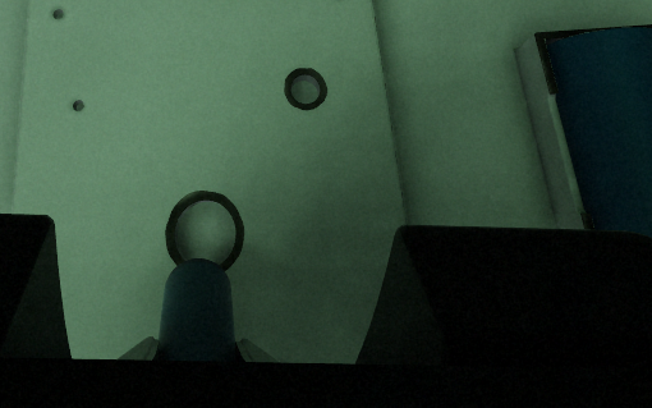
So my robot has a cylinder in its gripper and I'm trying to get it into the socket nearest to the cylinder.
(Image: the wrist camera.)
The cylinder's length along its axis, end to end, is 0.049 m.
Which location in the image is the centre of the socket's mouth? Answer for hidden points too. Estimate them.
(205, 233)
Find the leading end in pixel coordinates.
(197, 292)
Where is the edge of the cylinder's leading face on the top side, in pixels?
(198, 257)
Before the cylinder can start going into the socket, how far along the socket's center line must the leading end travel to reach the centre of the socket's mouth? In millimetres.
Unclear from nearly end-on: roughly 20 to 43 mm. A look from the side would help.
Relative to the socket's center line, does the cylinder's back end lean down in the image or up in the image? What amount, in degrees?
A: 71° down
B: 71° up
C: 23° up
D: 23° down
D
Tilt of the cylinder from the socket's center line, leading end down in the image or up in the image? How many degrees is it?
23° up
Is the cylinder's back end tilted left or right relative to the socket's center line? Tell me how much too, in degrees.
5° right
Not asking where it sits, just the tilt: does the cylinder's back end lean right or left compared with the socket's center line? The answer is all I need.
Right
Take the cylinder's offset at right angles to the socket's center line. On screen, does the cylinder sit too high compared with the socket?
No
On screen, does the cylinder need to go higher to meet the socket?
Yes
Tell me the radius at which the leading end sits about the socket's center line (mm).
12.9
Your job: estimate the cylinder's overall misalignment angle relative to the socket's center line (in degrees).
24
